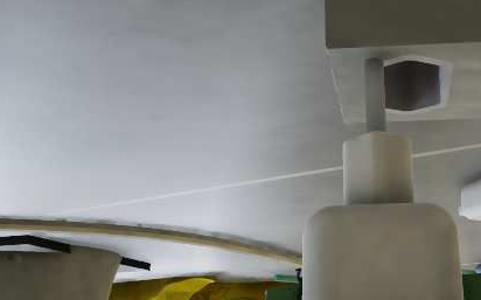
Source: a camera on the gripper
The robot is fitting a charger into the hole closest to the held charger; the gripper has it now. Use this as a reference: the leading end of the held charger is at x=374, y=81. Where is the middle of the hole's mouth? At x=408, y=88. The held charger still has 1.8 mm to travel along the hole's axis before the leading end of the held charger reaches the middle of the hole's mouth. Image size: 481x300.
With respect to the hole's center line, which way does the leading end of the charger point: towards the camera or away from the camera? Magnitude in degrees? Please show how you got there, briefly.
If it were straight, the charger would be seen about 70° from end-on
It's seen about 65° from end-on
Its tail end leans 70 - 65 = 5° towards the camera, so its leading end points away from the camera
So: 5 deg away
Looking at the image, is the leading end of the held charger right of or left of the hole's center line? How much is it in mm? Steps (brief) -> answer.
Leading end at x=374, y=81, hole at x=408, y=88
Gap along the axis ≈ 1.8 mm
Pushed straight in, it lands at x=374, y=73
Its miss has a component of 33.2 px left
Scale that way ≈ 4.57 px/mm
Offset = 33.2 / 4.57 = 7.3 mm
So: 7.3 mm left
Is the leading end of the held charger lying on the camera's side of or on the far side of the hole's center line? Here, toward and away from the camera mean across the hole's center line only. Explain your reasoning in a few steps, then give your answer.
Leading end at x=374, y=81, hole at x=408, y=88
Gap along the axis ≈ 1.8 mm
Pushed straight in, it lands at x=374, y=73
Its miss has a component of 16.1 px towards the camera
Scale that way ≈ 1.56 px/mm
Offset = 16.1 / 1.56 = 10.3 mm
So: camera's side
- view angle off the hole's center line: 71 deg
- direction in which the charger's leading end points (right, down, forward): [-0.02, -0.89, 0.45]
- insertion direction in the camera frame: [-0.02, -0.93, 0.36]
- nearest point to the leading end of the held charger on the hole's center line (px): x=408, y=95
